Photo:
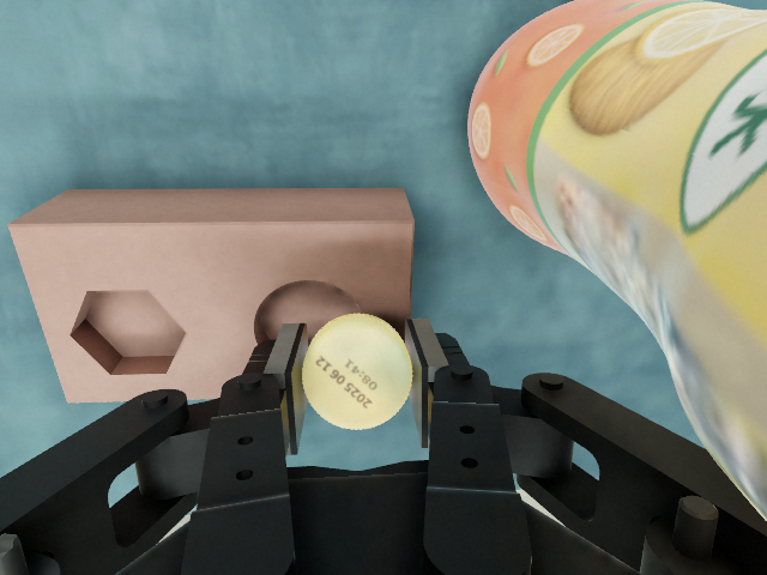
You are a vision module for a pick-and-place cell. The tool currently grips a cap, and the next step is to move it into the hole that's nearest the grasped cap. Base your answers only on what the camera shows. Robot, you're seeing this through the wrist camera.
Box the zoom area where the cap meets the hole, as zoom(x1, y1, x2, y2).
zoom(150, 150, 520, 520)
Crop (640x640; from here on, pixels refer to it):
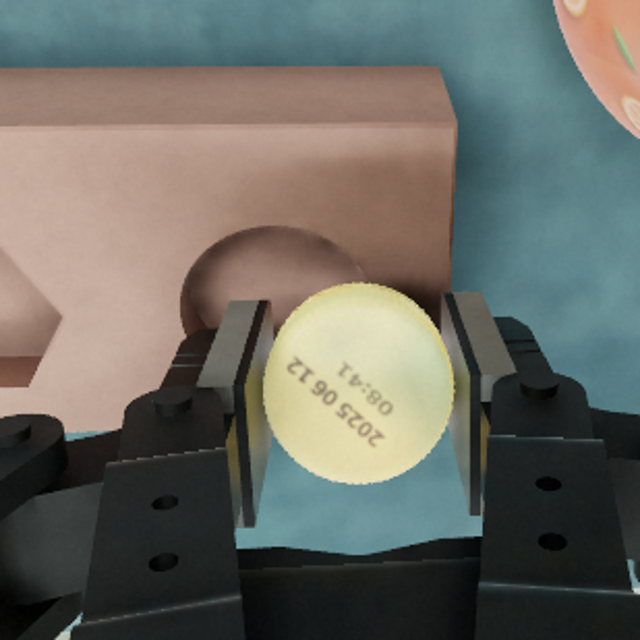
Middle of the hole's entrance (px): [277, 312]
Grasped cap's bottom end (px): [359, 370]
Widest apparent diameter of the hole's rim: 194 px
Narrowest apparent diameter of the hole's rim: 164 px
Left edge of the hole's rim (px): [179, 308]
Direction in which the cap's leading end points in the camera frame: [-0.05, -0.05, 1.00]
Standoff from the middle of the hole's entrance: 9.7 mm
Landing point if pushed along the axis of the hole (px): [358, 340]
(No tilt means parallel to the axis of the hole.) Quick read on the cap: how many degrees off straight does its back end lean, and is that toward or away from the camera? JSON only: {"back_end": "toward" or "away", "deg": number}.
{"back_end": "toward", "deg": 24}
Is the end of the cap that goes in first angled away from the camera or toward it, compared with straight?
away
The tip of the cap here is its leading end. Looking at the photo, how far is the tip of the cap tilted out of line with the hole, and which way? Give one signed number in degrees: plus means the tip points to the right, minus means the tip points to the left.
2°
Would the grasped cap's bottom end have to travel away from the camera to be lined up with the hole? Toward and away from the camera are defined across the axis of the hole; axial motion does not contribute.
No
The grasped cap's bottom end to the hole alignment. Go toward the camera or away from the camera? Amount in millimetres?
Toward, 5.1 mm
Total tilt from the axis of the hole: 24°
